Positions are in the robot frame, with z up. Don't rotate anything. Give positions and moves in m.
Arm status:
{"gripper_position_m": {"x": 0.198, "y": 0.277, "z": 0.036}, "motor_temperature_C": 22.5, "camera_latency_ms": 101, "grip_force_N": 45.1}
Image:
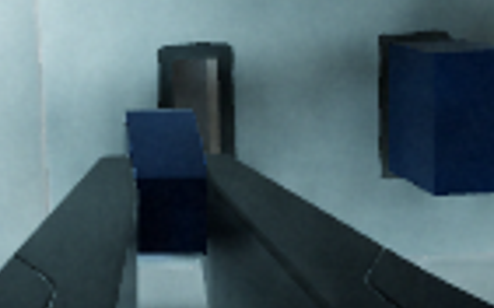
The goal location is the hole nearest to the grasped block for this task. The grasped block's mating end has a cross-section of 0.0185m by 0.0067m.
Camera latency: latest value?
101 ms
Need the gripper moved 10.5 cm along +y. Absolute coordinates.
{"x": 0.198, "y": 0.382, "z": 0.036}
